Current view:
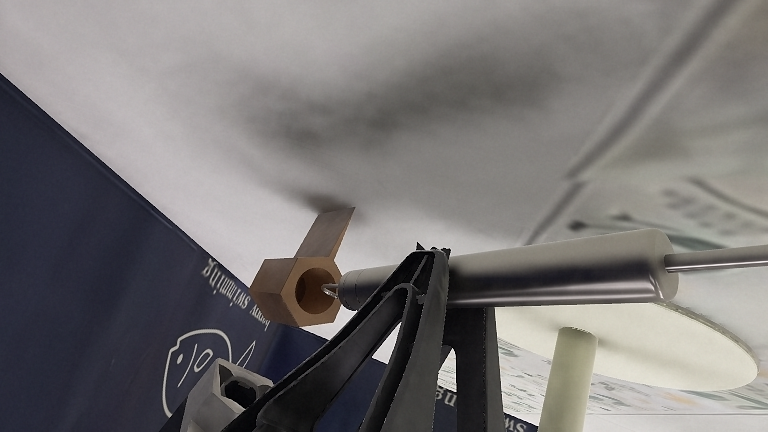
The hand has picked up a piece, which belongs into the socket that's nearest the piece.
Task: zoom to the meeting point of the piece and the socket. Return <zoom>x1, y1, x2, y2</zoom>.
<zoom>260, 220, 410, 370</zoom>
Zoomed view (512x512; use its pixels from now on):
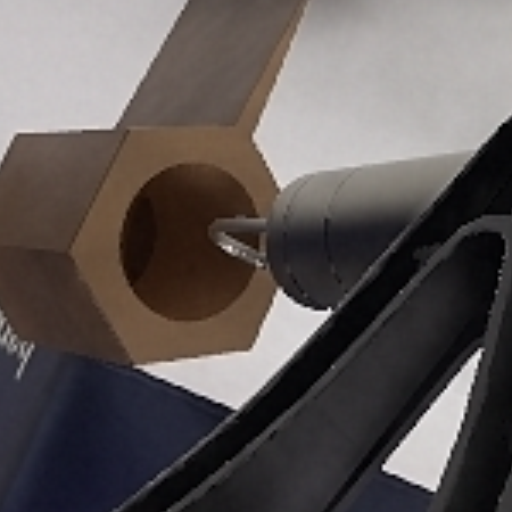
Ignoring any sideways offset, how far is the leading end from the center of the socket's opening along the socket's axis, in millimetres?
10.1 mm
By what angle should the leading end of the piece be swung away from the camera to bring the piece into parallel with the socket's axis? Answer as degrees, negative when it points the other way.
4.0
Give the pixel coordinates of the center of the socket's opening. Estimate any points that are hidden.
(192, 241)
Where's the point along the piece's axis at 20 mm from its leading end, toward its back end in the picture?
(334, 239)
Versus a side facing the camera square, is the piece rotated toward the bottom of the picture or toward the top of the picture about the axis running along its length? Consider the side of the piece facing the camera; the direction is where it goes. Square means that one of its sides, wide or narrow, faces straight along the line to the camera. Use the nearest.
up
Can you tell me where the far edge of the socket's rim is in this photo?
(260, 247)
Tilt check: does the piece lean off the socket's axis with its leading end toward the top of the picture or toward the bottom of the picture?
down
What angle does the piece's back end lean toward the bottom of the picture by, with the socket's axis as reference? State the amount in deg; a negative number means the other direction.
-5.5
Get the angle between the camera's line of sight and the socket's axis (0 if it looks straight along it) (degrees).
28.0°
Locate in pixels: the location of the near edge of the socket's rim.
(120, 235)
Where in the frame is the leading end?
(232, 248)
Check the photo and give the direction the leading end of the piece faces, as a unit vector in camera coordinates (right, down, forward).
[-0.65, 0.18, 0.73]
